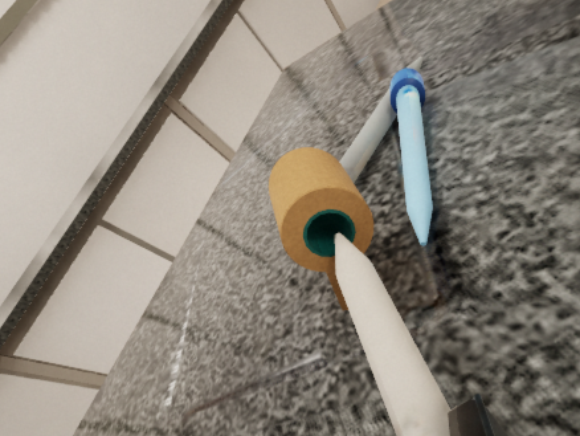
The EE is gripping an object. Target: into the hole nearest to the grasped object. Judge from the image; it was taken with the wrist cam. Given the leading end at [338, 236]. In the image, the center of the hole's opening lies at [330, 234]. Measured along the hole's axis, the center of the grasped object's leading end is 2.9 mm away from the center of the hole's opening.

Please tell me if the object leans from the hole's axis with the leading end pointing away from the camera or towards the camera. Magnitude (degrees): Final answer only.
1° towards
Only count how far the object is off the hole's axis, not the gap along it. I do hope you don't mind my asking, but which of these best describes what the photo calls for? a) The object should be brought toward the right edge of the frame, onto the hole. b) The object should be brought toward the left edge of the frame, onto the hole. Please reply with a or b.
b
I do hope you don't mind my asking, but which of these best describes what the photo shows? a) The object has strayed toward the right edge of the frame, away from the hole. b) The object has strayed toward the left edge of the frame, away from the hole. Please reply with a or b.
a
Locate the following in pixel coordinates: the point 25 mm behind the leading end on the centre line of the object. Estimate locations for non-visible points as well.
[357, 277]
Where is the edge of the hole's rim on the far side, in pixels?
[338, 252]
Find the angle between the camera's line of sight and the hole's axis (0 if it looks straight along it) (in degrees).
34
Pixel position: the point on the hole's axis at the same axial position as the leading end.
[331, 238]
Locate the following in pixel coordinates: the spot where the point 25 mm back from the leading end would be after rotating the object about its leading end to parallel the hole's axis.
[357, 276]
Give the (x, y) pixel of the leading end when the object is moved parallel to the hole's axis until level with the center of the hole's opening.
[336, 232]
